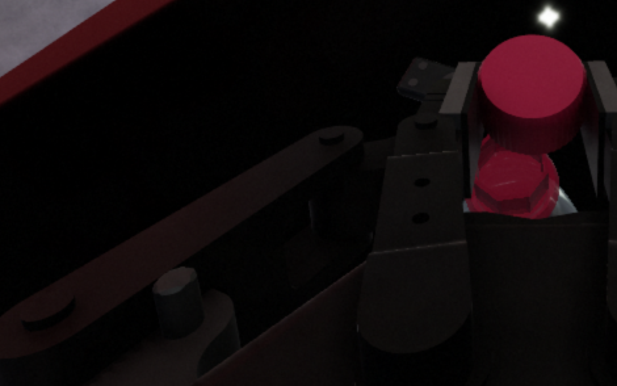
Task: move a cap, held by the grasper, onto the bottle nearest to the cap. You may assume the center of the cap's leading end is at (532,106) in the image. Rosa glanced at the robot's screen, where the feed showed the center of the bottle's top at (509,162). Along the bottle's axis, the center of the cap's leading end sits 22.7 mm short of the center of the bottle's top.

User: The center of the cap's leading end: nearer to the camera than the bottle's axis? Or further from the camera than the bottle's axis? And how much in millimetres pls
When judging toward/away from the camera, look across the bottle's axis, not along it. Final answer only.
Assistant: Further, 5.5 mm

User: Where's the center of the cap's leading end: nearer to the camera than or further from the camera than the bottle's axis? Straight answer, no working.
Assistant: Further

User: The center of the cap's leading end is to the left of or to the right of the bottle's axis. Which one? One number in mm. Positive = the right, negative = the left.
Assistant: 7.9

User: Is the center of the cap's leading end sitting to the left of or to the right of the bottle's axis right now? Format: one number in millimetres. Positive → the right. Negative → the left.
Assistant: 7.9

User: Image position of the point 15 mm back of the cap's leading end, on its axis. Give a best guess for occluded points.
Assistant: (531,76)

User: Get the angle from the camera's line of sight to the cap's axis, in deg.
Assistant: 33°

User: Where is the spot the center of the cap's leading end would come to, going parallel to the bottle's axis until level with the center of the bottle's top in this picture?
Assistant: (533,144)

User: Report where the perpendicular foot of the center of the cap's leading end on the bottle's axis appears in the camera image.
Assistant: (505,125)

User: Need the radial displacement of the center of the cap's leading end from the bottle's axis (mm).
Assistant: 9.6 mm
